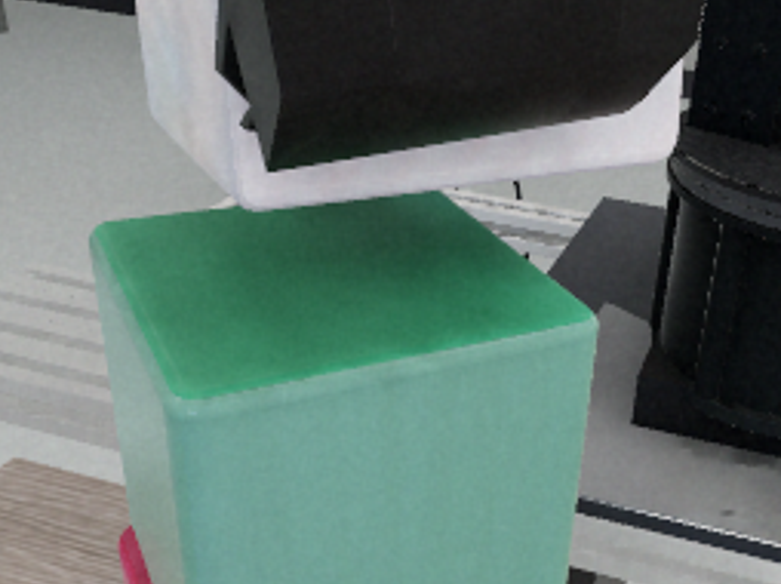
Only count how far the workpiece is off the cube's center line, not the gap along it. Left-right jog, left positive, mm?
4.9 mm
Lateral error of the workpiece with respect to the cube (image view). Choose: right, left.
Right
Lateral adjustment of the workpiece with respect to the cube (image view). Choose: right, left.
Left
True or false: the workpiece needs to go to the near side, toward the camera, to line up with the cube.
True
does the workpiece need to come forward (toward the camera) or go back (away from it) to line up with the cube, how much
forward, 4.5 mm
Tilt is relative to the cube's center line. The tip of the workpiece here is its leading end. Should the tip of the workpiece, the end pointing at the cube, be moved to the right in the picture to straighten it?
No
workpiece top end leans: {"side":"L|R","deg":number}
{"side":"L","deg":2.5}
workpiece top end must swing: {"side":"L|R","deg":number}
{"side":"R","deg":2.5}
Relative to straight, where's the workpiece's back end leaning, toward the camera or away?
It's leaning away from the camera.
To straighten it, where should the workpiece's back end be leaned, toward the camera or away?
It should be leaned toward the camera.
